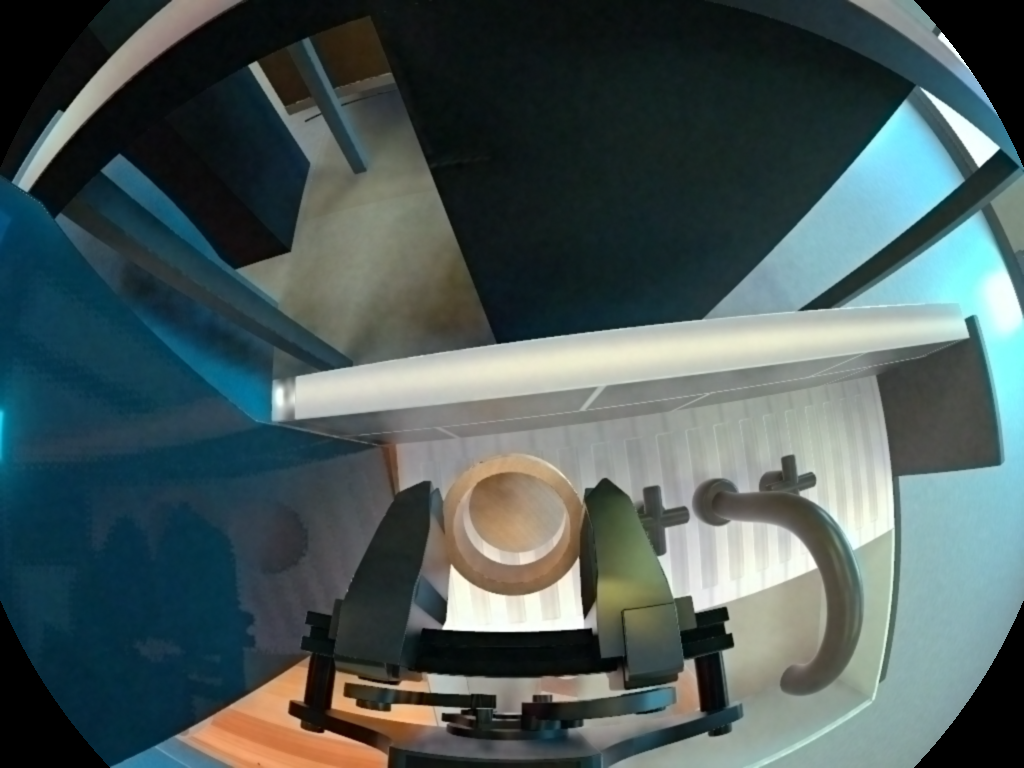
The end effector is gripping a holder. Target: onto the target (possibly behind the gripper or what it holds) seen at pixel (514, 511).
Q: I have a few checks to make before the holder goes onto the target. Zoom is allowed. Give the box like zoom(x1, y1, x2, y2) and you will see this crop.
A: zoom(400, 420, 600, 620)
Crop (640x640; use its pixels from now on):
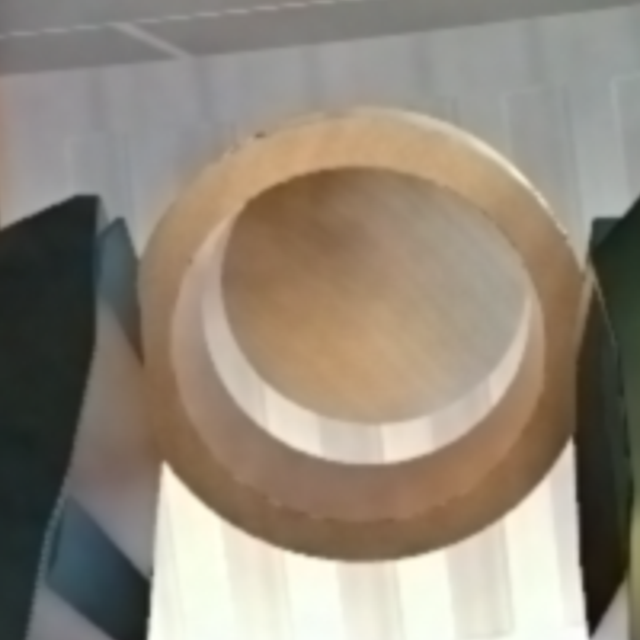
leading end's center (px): (365, 311)
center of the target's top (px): (366, 294)
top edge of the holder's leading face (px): (364, 106)
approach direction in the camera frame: [0.04, 0.22, 0.97]
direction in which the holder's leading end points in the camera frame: [0.05, 0.12, 0.99]
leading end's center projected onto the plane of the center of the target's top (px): (374, 282)
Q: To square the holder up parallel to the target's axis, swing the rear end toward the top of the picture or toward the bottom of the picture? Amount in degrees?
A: up, 6 degrees
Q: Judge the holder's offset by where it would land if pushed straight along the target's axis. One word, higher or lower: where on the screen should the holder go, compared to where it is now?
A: lower
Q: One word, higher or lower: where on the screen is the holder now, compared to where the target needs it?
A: higher
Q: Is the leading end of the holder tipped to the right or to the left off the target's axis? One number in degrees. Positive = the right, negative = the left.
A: 0
